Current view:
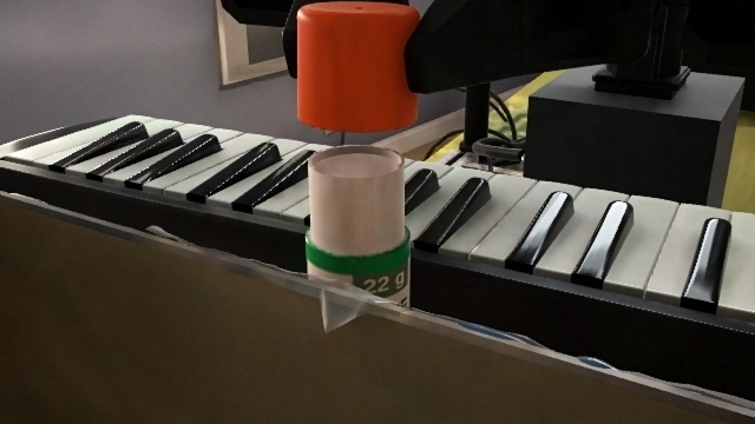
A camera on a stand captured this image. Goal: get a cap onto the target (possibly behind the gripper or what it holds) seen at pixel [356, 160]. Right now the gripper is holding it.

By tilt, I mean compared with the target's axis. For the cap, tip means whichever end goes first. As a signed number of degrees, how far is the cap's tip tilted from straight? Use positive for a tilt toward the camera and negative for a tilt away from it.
+3.0°
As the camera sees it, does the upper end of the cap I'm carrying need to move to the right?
No
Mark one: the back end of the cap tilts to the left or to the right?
right
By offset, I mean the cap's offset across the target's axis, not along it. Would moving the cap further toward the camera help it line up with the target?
No
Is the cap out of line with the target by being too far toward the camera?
Yes
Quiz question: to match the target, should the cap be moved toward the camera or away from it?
Away from it
